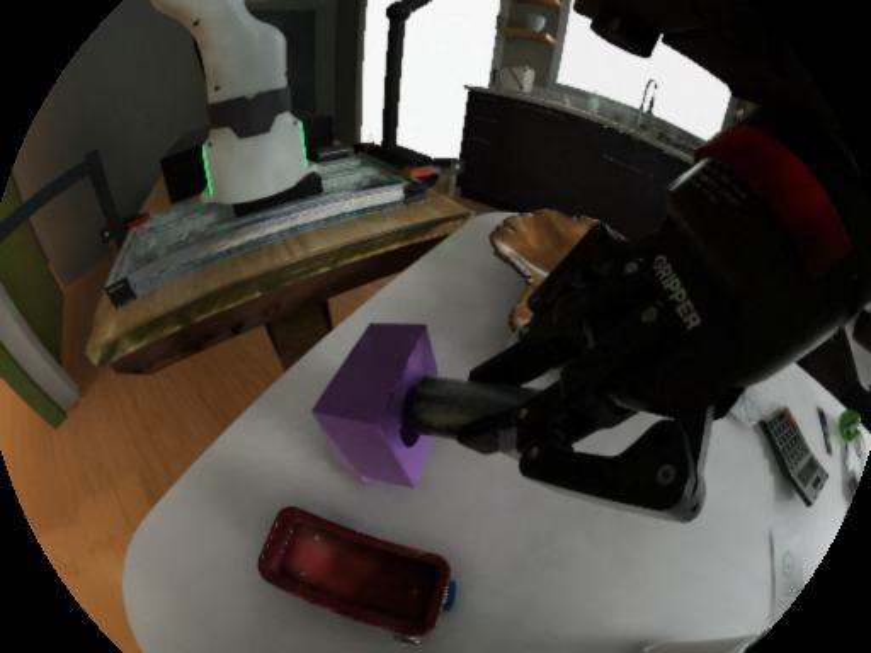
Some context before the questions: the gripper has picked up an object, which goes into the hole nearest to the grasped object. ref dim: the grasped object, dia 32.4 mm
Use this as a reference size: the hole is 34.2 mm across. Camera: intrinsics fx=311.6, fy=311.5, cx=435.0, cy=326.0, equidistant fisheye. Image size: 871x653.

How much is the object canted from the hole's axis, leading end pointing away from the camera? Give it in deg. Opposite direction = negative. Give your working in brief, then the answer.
If it were straight, the object would be seen about 69° from end-on
It's seen about 76° from end-on
Its tail end leans 76 - 69 = 7° away from the camera, so its leading end points toward the camera
Final answer: -7
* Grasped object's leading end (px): (420, 404)
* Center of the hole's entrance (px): (413, 416)
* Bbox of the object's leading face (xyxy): [411, 374, 428, 433]
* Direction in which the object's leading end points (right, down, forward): [-0.97, -0.10, 0.22]
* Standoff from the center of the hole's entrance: 2.7 mm
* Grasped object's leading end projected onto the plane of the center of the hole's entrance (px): (416, 403)
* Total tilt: 8°
